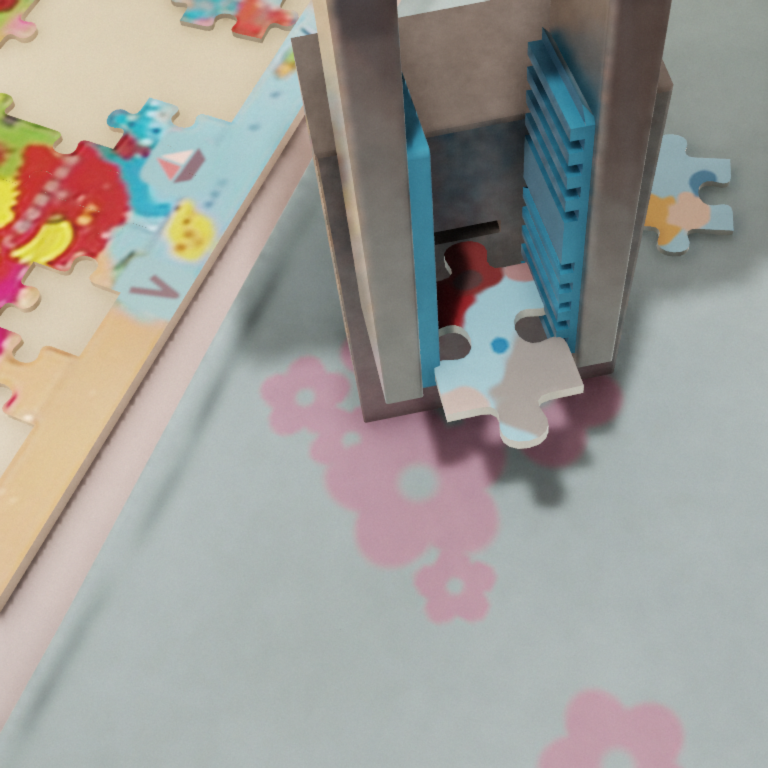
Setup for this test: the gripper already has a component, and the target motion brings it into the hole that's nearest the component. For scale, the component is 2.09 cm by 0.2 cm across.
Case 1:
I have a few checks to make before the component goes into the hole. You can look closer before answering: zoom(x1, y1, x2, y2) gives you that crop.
zoom(210, 120, 630, 540)
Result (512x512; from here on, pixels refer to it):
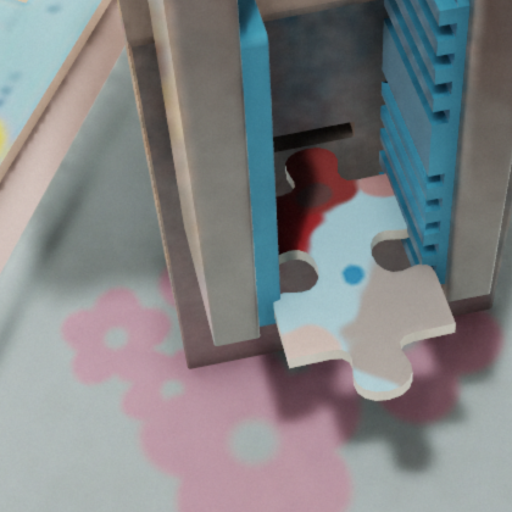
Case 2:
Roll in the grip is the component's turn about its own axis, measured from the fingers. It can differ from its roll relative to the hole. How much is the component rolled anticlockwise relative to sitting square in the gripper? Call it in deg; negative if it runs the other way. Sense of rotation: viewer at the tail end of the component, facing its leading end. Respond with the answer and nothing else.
2
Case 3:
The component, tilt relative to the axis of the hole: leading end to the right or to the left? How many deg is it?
Left, 2°
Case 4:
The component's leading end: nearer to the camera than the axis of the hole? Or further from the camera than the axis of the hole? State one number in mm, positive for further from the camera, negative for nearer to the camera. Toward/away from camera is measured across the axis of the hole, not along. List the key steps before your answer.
Leading end at x=306, y=153, hole at x=274, y=144
Gap along the axis ≈ 1.3 mm
Pushed straight in, it lands at x=304, y=145
Its miss has a component of 8.9 px further from the camera
Scale that way ≈ 4.31 px/mm
Offset = 8.9 / 4.31 = 2.1 mm
Answer: 2.1
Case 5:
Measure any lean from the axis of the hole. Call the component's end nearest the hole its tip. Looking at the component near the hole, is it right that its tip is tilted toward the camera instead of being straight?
No
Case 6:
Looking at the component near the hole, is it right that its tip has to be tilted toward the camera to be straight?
Yes
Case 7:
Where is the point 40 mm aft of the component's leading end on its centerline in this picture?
x=385, y=382
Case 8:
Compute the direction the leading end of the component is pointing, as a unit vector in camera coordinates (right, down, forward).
[-0.19, -0.76, 0.62]
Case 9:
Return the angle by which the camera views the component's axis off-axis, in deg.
46°
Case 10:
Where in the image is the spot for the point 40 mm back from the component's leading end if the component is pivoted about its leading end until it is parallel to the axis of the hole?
x=377, y=409
